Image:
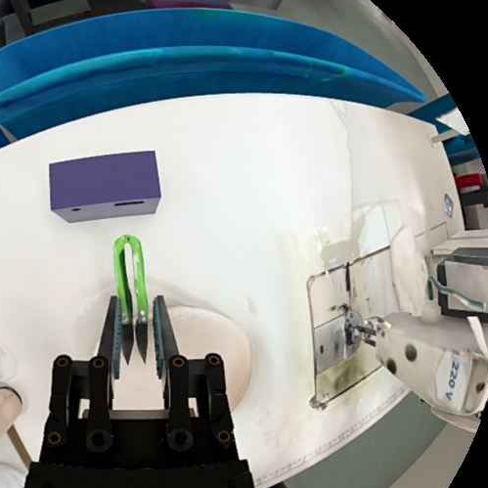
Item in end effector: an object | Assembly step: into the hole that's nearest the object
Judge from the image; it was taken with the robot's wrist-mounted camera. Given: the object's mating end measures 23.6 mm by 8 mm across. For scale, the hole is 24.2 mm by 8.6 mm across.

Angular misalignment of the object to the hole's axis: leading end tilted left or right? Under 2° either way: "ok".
ok

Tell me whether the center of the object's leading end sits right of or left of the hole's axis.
Left

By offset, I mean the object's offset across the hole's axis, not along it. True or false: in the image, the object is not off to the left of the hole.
False

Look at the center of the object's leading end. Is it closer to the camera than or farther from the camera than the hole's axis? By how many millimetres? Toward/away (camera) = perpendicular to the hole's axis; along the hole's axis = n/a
Hard to tell from this view: probably between 9.0 mm closer and 4.0 mm farther. I'd look again from closer, or from another side.

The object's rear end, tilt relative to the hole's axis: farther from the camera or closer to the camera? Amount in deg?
0°
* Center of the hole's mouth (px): (129, 203)
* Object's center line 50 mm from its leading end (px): (132, 298)
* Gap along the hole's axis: 25.6 mm
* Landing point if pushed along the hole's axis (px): (122, 203)
